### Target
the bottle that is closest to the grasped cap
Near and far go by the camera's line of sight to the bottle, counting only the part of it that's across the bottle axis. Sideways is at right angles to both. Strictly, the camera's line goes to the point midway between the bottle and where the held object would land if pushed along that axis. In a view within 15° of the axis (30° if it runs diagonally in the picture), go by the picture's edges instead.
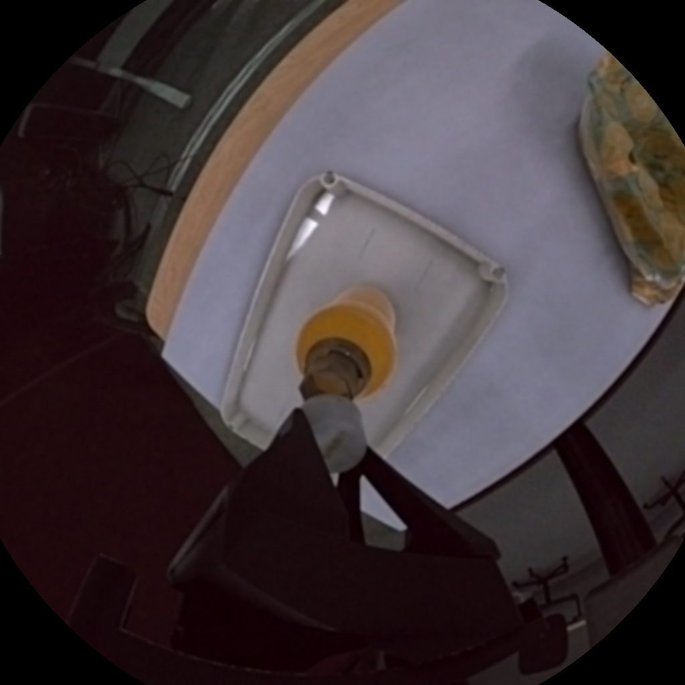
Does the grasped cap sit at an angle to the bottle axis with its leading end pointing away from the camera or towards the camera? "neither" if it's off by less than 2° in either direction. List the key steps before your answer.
Leading end at (328, 422)
10 mm back along its center line: (329, 436)
If it were straight, that would be at (322, 436)
The difference has a component of 2.2 px towards the camera
At about 1.66 px/mm, that's 2.2 / 1.66 = 1.3 mm
Its rear end leans asin(1.3 / 10) = 7° that way, so its leading end points away from the camera
So: away
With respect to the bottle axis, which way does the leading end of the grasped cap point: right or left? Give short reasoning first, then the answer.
Leading end at (328, 422)
10 mm back along its center line: (329, 436)
If it were straight, that would be at (322, 436)
The difference has a component of 5.9 px right
At about 2.35 px/mm, that's 5.9 / 2.35 = 2.5 mm
Its rear end leans asin(2.5 / 10) = 14° that way, so its leading end points left
So: left
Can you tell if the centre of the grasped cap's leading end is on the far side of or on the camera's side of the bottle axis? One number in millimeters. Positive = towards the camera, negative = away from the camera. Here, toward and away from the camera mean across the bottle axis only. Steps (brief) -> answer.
Leading end at (328, 422), bottle at (325, 393)
Gap along the axis ≈ 4.7 mm
Pushed straight on, it lands at (330, 416)
Its miss has a component of 18.8 px away from the camera
Scale that way ≈ 1.71 px/mm
Offset = 18.8 / 1.71 = 11.0 mm
So: -11.0
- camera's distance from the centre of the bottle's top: 12.3 cm
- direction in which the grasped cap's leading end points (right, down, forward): [-0.08, -0.34, 0.94]
